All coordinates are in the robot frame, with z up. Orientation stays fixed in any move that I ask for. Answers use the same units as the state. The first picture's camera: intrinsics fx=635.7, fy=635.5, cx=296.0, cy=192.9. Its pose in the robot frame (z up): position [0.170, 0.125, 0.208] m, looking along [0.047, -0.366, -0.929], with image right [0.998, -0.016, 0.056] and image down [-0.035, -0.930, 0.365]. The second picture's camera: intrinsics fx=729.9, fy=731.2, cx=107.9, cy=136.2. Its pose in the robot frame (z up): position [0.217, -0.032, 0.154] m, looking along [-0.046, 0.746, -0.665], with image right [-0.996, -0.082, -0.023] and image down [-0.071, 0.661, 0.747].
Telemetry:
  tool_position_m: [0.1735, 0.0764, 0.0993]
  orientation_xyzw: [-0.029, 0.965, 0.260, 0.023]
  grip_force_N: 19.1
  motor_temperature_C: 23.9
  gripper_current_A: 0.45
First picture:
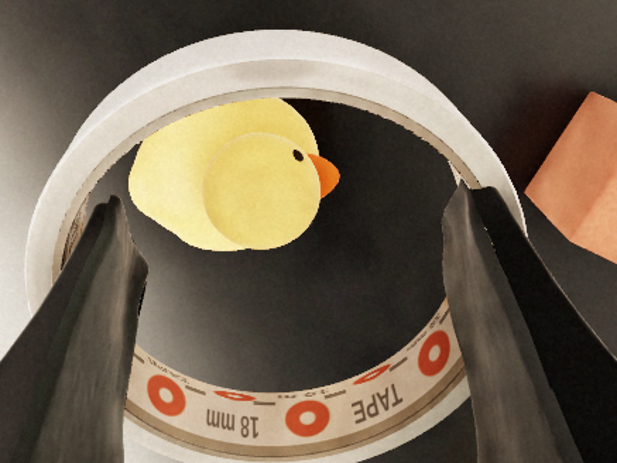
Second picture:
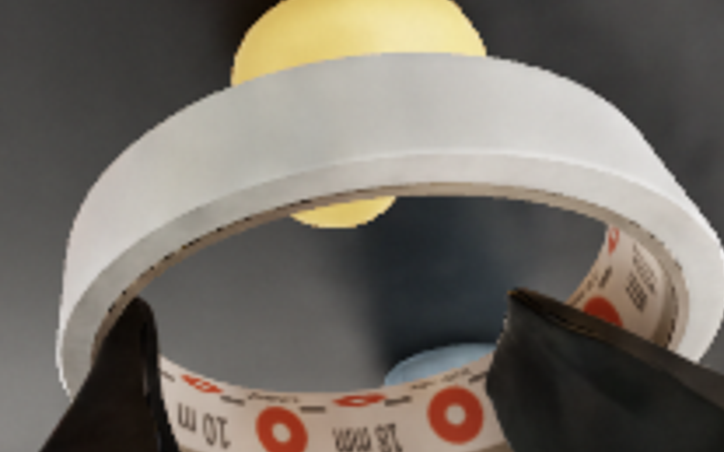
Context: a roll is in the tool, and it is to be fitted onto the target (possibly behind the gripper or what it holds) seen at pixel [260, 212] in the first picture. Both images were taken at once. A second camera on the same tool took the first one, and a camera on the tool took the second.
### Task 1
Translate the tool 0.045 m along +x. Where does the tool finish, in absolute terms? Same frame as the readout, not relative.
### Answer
[0.2185, 0.0764, 0.0993]
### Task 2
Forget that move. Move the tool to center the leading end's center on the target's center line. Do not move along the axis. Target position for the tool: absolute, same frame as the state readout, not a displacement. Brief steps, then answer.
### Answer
Now at [0.1735, 0.0764, 0.0993]
Move by [-0.0036, 0.0024, 0.0000]
x: 0.1735 - 0.0036 = 0.1699
y: 0.0764 + 0.0024 = 0.0788
z: 0.0993 + 0.0000 = 0.0993
Answer: [0.1699, 0.0788, 0.0993]
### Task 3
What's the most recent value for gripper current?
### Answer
0.45 A
